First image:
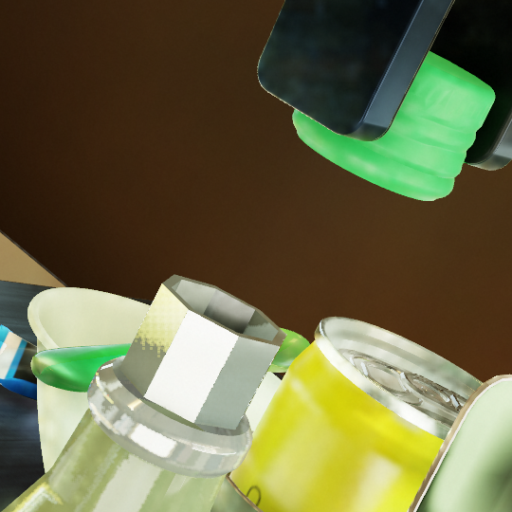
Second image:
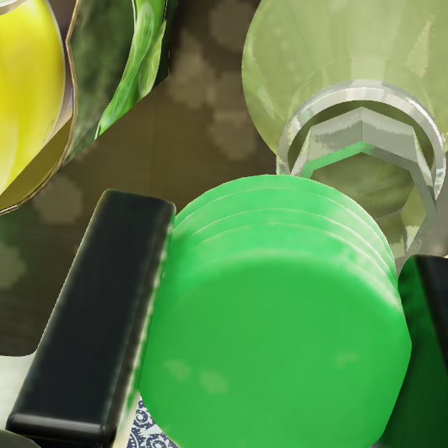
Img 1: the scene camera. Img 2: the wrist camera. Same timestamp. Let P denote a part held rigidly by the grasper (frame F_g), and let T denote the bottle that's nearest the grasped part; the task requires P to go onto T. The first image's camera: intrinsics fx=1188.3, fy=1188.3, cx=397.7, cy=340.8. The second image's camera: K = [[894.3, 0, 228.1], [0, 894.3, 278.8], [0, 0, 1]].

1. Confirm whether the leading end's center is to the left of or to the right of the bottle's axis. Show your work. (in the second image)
Leading end at (272, 279), bottle at (359, 213)
Gap along the axis ≈ 28.1 mm
Pushed straight on, it lands at (290, 179)
Its miss has a component of 72.0 px left
Scale that way ≈ 7.43 px/mm
Offset = 72.0 / 7.43 = 9.7 mm
Answer: Left
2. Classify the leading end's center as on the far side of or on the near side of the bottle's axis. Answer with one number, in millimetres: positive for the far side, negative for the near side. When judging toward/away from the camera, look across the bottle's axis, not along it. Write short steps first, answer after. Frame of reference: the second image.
The second image: leading end at (272, 279), bottle at (359, 213)
The first image: leading end at (366, 164), bottle at (226, 309)
Let g be the gap along the axis, d the offset away from the second image's camera, and s the offset to the right in the second image
s ≈ -9.7 mm
In the second image it looks 7.0 mm out along the axis: 0.41 g + 0.91 d + 0.09 s = 7.0
In the first image it looks 28.7 mm out along the axis: 0.97 g + 0.13 d - 0.22 s = 28.7
Solving: g = 27.9 mm, d = -3.9 mm
Answer: -3.9
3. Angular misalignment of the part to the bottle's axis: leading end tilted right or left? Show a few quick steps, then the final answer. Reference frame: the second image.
Leading end at (272, 279)
10 mm back along its center line: (272, 329)
If it were straight, that would be at (263, 328)
The difference has a component of 8.6 px right
At about 10.23 px/mm, that's 8.6 / 10.23 = 0.8 mm
Its rear end leans asin(0.8 / 10) = 5° that way, so its leading end points left
Answer: Left
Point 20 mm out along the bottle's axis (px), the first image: (288, 190)
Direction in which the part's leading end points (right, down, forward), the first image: [-0.44, 0.85, 0.29]
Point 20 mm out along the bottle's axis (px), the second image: (359, 284)
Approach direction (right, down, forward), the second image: [0.13, -0.48, 0.87]
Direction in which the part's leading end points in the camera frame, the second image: [0.05, -0.49, 0.87]
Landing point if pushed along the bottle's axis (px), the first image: (280, 326)
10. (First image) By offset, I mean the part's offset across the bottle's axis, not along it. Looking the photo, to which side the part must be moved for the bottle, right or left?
Left
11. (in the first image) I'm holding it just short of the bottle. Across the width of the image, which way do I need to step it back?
To the left.
